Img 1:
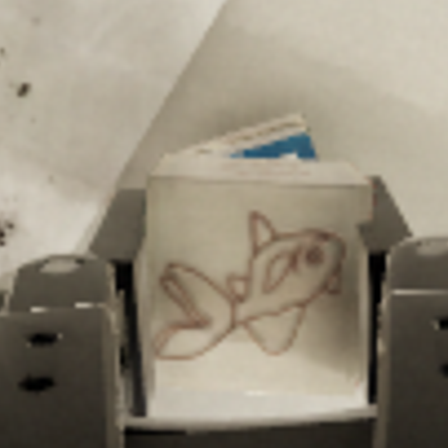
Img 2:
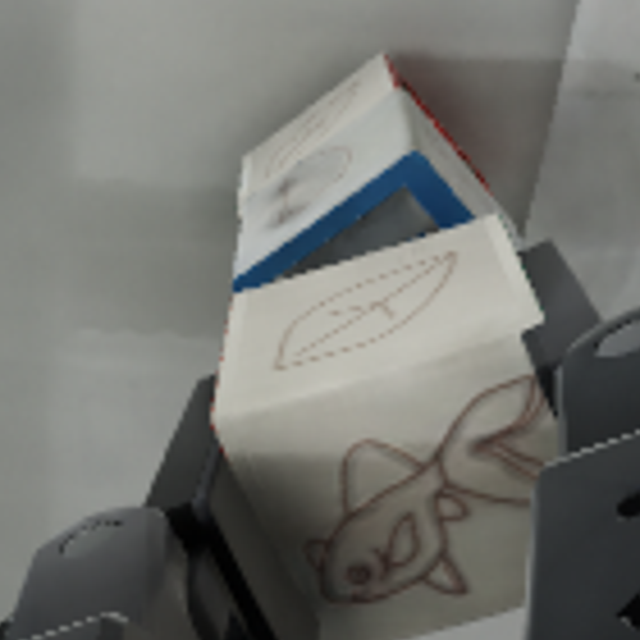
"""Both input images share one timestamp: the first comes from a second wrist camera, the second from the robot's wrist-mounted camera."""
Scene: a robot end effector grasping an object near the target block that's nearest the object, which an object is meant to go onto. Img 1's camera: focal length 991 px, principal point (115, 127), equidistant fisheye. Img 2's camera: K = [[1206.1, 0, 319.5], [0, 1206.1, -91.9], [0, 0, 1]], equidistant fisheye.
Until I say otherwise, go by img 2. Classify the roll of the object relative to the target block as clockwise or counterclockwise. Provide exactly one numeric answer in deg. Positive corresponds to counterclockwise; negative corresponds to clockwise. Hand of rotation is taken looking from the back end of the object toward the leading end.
-20
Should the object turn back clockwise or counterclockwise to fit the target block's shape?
counterclockwise
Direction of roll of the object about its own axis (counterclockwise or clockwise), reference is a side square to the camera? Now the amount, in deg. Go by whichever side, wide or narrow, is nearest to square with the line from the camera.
Counterclockwise, 10°
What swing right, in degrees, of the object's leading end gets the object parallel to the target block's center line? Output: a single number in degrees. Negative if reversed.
-1
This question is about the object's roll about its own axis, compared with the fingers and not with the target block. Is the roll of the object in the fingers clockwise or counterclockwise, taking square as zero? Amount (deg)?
Clockwise, 6°
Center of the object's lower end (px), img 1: (253, 247)
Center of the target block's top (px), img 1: (253, 231)
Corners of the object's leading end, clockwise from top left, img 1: (165, 153), (351, 161), (338, 338), (157, 329)
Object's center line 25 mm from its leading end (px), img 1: (254, 282)
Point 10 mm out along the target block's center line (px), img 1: (253, 240)
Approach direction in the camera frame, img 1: [0.13, -0.05, 0.99]
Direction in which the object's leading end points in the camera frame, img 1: [0.13, -0.08, 0.99]
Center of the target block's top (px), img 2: (392, 302)
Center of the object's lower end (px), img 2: (404, 368)
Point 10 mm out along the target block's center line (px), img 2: (398, 336)
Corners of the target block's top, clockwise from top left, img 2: (225, 285), (418, 145), (555, 313), (367, 443)
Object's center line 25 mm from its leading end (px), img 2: (420, 484)
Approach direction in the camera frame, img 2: [-0.01, -0.10, 1.00]
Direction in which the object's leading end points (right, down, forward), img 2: [0.00, -0.08, 1.00]
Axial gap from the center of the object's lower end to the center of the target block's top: 1.79 cm
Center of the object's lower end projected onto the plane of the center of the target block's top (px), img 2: (393, 303)
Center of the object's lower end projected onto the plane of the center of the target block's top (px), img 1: (253, 230)
